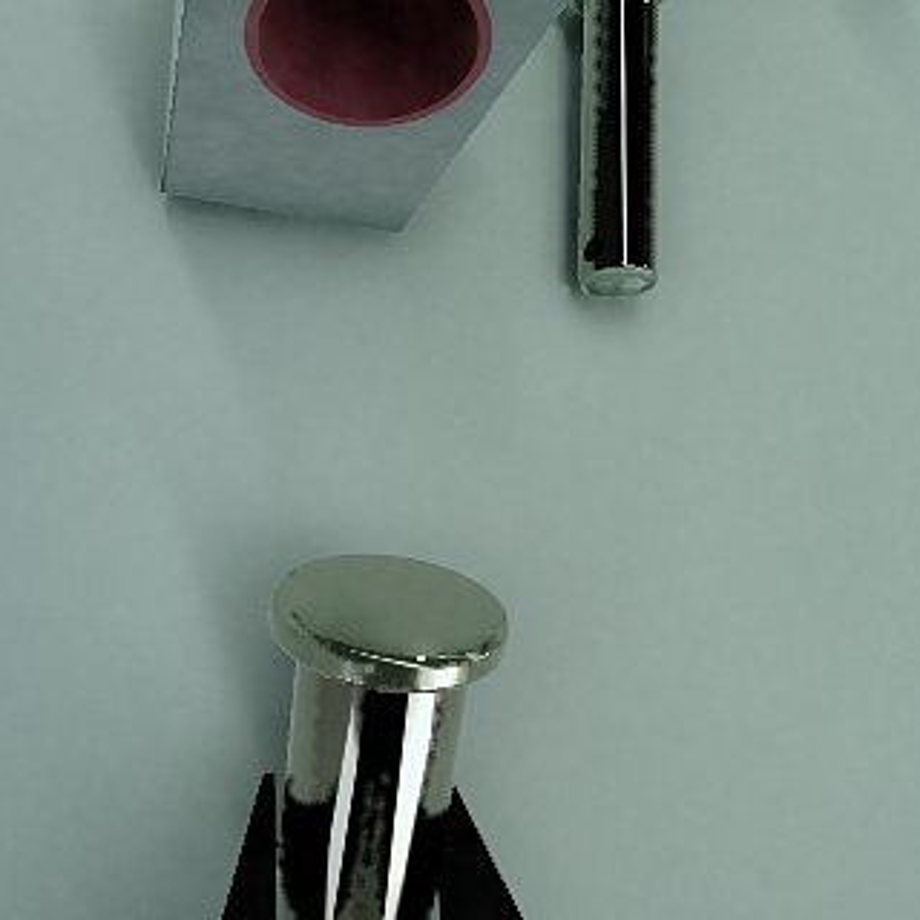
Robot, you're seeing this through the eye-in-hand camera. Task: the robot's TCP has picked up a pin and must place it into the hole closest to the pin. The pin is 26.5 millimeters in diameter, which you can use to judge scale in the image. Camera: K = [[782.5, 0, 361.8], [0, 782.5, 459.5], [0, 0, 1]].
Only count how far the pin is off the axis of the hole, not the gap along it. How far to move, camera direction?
4.6 mm toward the camera.

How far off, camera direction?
4.6 mm too far from the camera.

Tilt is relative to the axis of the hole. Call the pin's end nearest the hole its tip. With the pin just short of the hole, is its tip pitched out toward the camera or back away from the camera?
Out toward the camera

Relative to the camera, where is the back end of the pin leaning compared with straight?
Away from the camera

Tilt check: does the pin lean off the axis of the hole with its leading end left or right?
Right

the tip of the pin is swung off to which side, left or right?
right

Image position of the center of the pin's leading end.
[391, 597]

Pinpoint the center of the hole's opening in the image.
[368, 49]

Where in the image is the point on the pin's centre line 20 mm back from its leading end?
[372, 753]

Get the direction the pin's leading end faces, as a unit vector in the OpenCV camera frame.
[0.10, -0.96, -0.26]

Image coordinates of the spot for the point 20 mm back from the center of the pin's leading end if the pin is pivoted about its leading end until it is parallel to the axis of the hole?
[390, 791]

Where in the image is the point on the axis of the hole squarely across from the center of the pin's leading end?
[362, 594]

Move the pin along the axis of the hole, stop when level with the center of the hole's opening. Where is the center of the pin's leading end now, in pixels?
[392, 75]
